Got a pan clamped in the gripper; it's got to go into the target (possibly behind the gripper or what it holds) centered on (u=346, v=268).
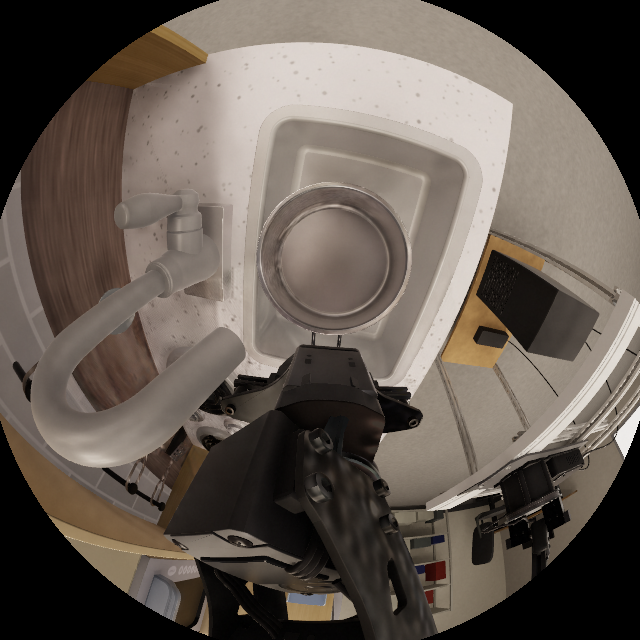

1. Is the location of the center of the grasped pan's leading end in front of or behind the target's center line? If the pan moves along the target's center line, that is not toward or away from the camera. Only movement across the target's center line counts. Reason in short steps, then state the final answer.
Leading end at [334, 259], target at [346, 268]
Gap along the axis ≈ 23.7 mm
Pushed straight in, it lands at [336, 252]
Its miss has a component of 15.3 px toward the viewer
Scale that way ≈ 1.14 px/mm
Offset = 15.3 / 1.14 = 13.4 mm
Answer: In front
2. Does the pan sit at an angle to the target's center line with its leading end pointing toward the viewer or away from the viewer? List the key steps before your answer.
Leading end at [334, 259]
20 mm back along its center line: [334, 257]
If it were straight, that would be at [332, 268]
The difference has a component of 10.6 px toward the viewer
At about 1.47 px/mm, that's 10.6 / 1.47 = 7.2 mm
Its back end leans asin(7.2 / 20) = 21° that way, so its leading end points away from the viewer
Answer: Away
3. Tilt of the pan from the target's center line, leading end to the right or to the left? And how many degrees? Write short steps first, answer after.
Leading end at [334, 259]
20 mm back along its center line: [334, 257]
If it were straight, that would be at [332, 268]
The difference has a component of 0.4 px to the right
At about 1.55 px/mm, that's 0.4 / 1.55 = 0.3 mm
Its back end leans asin(0.3 / 20) = 1° that way, so its leading end points to the left
Answer: 1° left
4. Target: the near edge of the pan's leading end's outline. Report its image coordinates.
[341, 205]
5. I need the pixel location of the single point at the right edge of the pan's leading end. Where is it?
[390, 268]
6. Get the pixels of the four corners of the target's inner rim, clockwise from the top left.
[275, 117], [470, 164], [388, 382], [253, 353]
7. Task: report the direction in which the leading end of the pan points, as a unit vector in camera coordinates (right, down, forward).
[0.07, -0.17, 0.98]
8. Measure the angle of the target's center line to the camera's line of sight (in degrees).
18
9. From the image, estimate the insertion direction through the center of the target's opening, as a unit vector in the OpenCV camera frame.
[0.12, -0.51, 0.85]
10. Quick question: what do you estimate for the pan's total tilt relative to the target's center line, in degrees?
21
